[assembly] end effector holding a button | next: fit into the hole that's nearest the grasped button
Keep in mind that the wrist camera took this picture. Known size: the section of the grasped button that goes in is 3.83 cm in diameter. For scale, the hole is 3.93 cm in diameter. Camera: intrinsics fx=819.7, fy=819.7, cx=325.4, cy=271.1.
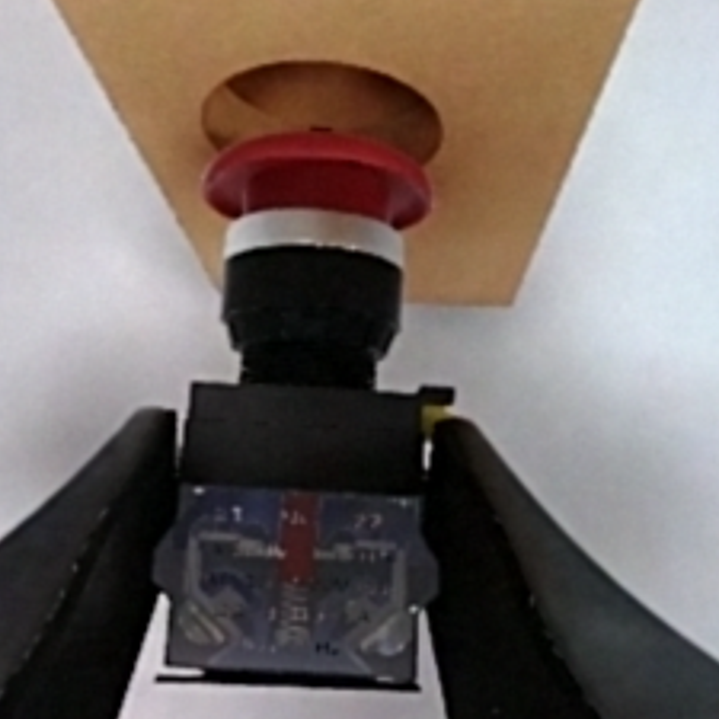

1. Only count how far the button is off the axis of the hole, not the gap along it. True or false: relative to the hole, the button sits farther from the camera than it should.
True
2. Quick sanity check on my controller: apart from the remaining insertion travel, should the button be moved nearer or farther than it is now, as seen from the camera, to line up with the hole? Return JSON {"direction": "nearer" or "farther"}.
{"direction": "nearer"}
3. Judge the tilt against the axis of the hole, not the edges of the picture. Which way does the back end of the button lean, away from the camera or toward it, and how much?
Away from the camera, 5 degrees.
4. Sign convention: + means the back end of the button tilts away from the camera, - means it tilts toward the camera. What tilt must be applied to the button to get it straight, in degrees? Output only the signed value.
-5
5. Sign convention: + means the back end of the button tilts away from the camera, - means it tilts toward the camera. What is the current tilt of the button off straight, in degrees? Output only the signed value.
+5
